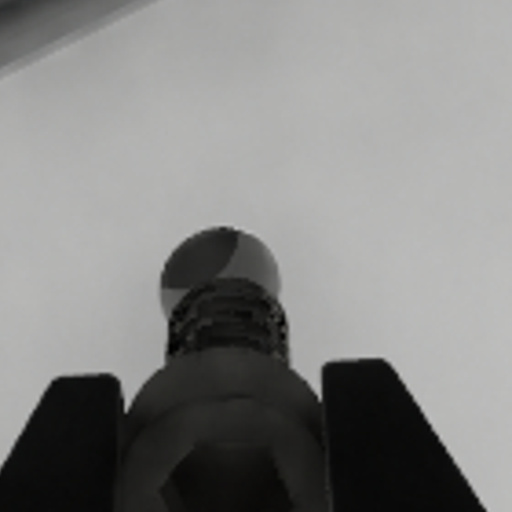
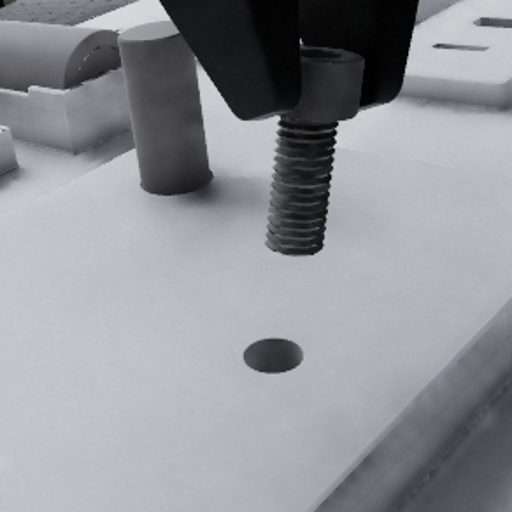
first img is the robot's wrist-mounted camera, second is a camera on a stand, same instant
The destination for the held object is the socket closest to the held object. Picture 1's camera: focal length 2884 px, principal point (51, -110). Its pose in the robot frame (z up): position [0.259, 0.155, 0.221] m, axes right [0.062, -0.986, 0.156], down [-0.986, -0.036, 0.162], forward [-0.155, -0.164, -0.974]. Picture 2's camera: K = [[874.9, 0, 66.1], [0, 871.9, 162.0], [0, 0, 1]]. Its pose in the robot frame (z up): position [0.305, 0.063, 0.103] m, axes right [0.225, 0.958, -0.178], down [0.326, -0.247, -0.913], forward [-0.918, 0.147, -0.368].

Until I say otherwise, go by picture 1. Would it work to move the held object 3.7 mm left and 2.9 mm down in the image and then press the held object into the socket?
No. That move goes the wrong way. Tilt the held object's tail end 13° right, pivoting on its leading end. Move the held object 3.7 mm right and 2.9 mm down in the image. Then slide it straight in.

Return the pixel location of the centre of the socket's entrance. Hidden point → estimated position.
(220, 287)

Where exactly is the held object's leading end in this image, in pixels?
(228, 333)

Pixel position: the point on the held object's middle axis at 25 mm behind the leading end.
(226, 475)

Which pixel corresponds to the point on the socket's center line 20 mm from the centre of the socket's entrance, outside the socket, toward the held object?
(283, 375)

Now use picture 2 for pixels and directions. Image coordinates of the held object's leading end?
(293, 246)

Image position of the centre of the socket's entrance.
(273, 354)

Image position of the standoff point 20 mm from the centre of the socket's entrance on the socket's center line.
(260, 241)

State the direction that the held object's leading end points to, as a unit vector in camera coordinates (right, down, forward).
[-0.03, 0.96, 0.29]

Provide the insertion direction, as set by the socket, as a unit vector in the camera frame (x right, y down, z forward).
[0.18, 0.91, 0.37]

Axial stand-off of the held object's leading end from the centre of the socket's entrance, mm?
19.3 mm

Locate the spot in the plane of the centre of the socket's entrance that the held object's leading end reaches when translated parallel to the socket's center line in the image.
(304, 357)

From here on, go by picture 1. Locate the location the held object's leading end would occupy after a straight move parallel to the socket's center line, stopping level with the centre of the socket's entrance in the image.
(171, 251)

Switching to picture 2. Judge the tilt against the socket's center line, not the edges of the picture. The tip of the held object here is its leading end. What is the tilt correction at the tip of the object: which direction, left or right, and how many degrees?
Right, 11°

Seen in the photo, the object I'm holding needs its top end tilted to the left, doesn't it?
Yes
